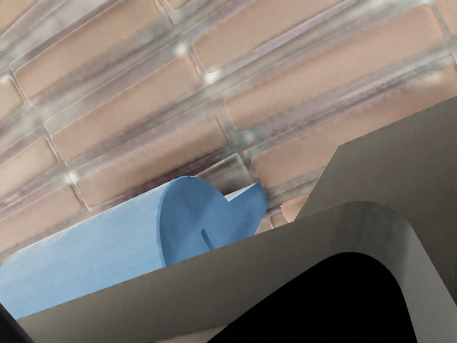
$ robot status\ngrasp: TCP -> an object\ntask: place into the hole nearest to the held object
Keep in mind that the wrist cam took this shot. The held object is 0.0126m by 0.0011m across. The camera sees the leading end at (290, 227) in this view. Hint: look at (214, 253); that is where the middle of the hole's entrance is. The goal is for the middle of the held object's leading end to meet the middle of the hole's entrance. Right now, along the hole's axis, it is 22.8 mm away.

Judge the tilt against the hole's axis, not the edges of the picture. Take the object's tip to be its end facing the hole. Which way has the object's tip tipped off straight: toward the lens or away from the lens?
Away from the lens, by 6°.
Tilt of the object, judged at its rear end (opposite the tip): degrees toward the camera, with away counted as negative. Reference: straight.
6°
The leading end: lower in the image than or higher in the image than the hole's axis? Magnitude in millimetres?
0 mm
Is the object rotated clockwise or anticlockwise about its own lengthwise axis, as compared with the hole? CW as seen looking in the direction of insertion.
anticlockwise
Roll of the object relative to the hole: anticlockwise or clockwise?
anticlockwise
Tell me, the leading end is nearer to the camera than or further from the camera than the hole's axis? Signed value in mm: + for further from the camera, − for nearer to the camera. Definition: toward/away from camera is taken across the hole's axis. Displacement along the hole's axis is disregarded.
-2
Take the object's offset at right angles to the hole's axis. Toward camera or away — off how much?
2 mm toward the camera.
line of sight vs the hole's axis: 59 degrees
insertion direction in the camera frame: [-0.82, 0.36, 0.44]
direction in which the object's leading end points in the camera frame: [-0.77, 0.35, 0.54]
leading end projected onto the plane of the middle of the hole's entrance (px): (210, 255)
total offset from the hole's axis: 2 mm
